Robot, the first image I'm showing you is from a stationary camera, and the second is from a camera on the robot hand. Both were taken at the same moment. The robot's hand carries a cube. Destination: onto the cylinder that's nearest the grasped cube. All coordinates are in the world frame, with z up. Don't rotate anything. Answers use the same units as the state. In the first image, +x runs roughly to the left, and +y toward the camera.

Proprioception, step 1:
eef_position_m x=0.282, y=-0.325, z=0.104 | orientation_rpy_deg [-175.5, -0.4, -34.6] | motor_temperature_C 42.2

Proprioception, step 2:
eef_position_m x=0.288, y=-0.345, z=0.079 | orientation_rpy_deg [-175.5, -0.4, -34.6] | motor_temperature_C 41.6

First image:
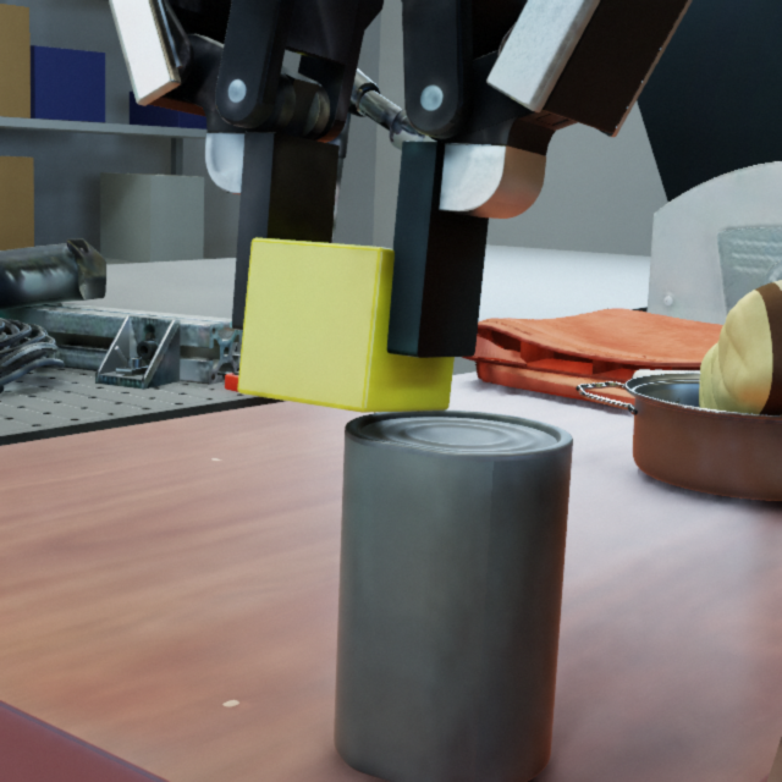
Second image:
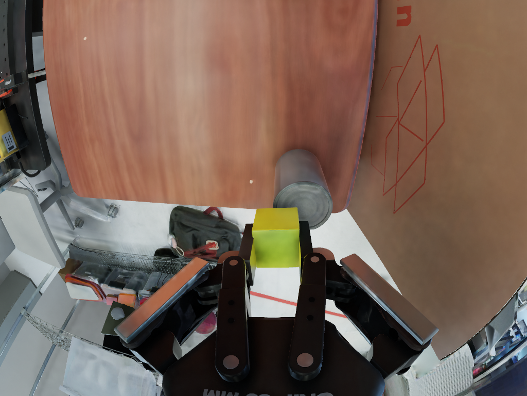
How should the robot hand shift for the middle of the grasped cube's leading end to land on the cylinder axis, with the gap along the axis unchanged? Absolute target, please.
x=0.266, y=-0.344, z=0.079

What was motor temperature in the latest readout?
41.6 C
